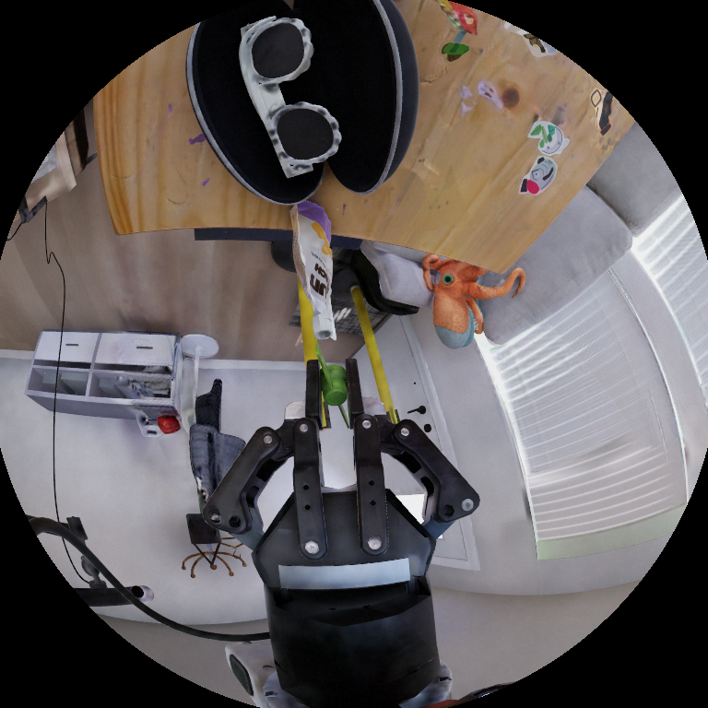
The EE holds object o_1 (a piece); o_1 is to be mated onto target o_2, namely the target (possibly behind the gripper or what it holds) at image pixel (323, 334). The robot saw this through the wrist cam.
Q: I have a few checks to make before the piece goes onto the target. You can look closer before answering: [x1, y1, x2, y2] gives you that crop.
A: [260, 300, 380, 420]
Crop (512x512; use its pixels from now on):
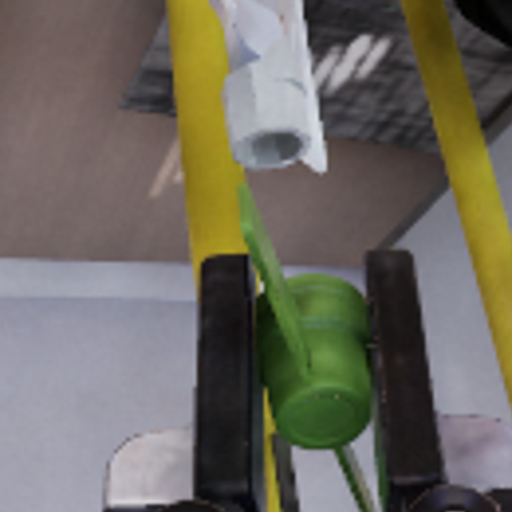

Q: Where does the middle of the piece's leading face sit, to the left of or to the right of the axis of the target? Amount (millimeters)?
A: 0.6 mm right

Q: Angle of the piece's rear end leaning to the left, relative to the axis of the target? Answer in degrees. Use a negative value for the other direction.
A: 1

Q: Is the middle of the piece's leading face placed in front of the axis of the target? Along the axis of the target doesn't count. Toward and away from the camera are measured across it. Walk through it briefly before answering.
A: Leading end at (307, 319), target at (271, 149)
Gap along the axis ≈ 26.6 mm
Pushed straight on, it lands at (278, 163)
Its miss has a component of 15.6 px away from the viewer
Scale that way ≈ 3.32 px/mm
Offset = 15.6 / 3.32 = 4.7 mm
Answer: No

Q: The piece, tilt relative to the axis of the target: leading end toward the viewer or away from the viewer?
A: Away

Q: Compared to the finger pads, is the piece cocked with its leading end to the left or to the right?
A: Left
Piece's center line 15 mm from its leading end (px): (320, 394)
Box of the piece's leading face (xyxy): [245, 271, 369, 364]
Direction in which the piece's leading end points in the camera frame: [-0.18, -0.61, 0.77]
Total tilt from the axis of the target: 25°
